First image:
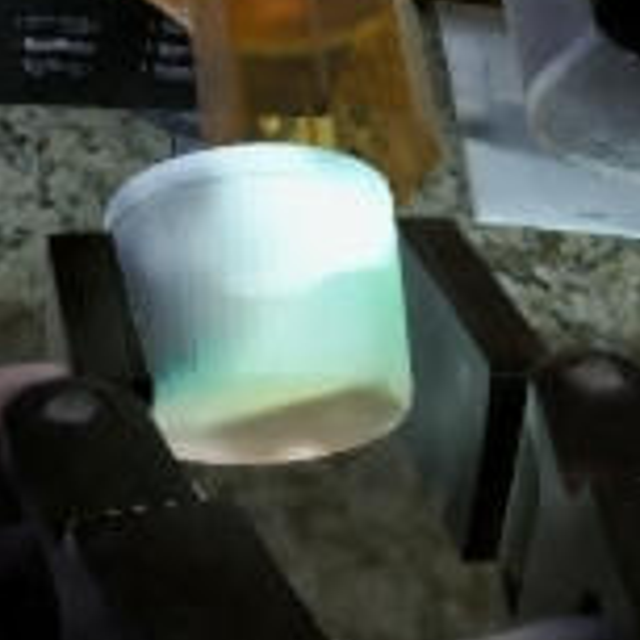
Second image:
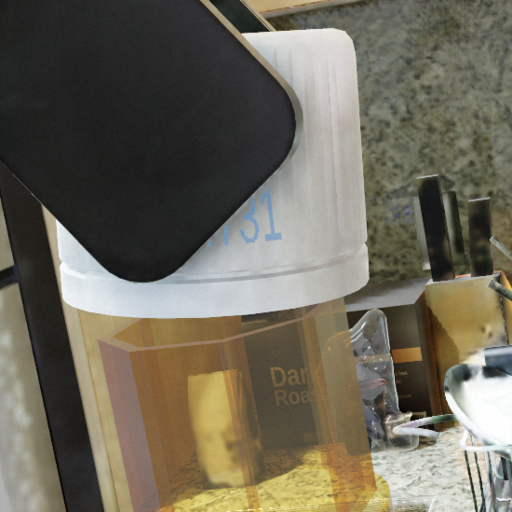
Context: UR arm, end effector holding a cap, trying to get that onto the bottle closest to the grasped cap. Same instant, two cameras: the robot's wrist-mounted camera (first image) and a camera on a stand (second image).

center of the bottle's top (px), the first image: (323, 166)
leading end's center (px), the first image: (247, 210)
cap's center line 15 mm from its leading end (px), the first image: (255, 337)
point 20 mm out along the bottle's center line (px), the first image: (343, 325)
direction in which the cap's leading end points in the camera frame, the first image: [0.03, -0.91, 0.41]
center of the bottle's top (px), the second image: (220, 315)
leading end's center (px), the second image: (216, 285)
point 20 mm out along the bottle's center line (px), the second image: (185, 132)
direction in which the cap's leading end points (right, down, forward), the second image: [0.06, 0.98, 0.19]
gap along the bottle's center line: 4.7 mm
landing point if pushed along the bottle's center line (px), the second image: (224, 330)
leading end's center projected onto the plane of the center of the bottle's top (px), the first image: (244, 174)

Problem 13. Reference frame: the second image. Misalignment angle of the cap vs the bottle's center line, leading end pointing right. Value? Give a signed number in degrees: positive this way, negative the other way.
-6

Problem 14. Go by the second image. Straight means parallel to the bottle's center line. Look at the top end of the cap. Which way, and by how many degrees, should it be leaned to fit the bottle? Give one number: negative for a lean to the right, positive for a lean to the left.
+6°

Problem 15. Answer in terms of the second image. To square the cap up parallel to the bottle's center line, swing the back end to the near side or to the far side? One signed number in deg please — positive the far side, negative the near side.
+2

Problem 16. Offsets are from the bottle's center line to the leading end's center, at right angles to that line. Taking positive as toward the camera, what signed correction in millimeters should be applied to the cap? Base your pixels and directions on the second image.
-9.0 mm

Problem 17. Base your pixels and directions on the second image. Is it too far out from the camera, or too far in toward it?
Too far in toward the camera, 9.0 mm.

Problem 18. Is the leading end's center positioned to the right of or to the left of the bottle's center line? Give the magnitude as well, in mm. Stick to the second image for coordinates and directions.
0.2 mm right

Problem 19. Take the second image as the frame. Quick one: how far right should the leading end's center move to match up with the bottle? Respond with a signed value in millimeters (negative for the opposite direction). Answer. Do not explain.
-0.2
